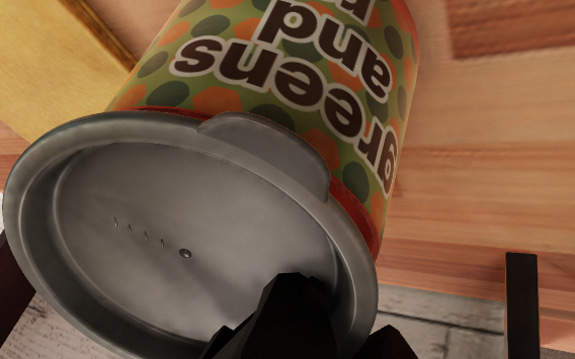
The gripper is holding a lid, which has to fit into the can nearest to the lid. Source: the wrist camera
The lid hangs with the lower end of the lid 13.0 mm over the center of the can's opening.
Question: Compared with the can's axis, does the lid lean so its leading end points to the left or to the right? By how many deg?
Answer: 1° left
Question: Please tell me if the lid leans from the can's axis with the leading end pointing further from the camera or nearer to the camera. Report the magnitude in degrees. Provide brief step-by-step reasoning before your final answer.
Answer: If it were straight, the lid would be seen about 73° from end-on
It's seen about 51° from end-on
Its back end leans 73 - 51 = 22° nearer to the camera, so its leading end points further from the camera
Final answer: 22° further
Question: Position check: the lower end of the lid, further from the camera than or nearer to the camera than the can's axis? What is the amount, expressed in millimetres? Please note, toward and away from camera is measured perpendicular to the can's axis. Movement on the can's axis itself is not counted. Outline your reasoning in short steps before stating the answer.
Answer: Leading end at x=190, y=256, can at x=224, y=213
Gap along the axis ≈ 13.0 mm
Pushed straight in, it lands at x=217, y=198
Its miss has a component of 10.8 px nearer to the camera
Scale that way ≈ 2.05 px/mm
Offset = 10.8 / 2.05 = 5.3 mm
Final answer: 5.3 mm nearer
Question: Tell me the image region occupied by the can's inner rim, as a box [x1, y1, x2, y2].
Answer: [92, 111, 374, 282]
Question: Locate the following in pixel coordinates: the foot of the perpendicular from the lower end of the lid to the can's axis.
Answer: x=199, y=269
